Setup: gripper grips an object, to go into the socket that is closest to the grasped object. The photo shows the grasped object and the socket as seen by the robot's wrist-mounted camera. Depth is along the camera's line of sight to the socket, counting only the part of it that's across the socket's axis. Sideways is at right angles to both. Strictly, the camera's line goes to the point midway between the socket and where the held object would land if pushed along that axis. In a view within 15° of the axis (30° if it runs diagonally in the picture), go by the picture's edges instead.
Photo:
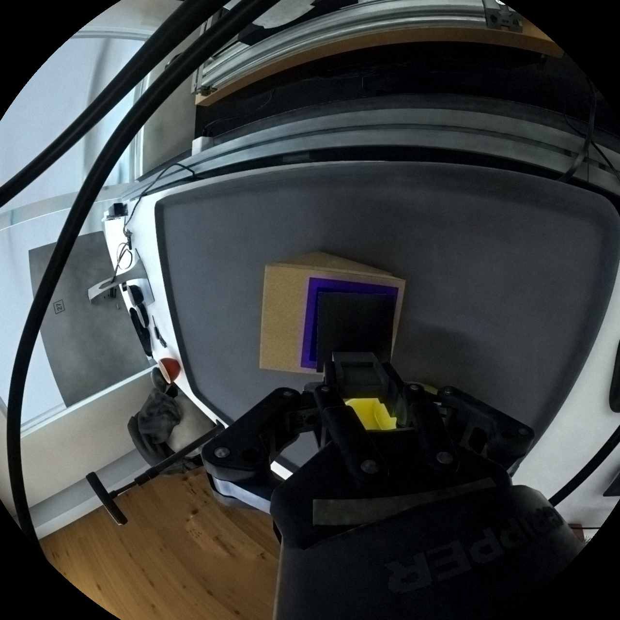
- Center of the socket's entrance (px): (349, 328)
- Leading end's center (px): (354, 332)
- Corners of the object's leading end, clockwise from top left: (318, 292), (393, 294), (387, 368), (316, 368)
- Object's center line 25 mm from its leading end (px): (360, 341)
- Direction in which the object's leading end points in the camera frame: [0.03, -0.16, 0.99]

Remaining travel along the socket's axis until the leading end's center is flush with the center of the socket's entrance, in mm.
Hard to tell from this far: roughly 10 to 32 mm. A closer look would help.
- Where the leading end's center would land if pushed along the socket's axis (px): (351, 327)
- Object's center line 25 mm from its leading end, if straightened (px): (361, 343)

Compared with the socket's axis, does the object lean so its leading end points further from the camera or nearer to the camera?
Further

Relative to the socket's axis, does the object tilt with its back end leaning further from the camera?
No

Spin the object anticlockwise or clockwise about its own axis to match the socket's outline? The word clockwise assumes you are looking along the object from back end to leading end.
Clockwise

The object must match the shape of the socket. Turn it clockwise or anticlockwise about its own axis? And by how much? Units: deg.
4.8 deg clockwise
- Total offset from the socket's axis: 2.6 mm
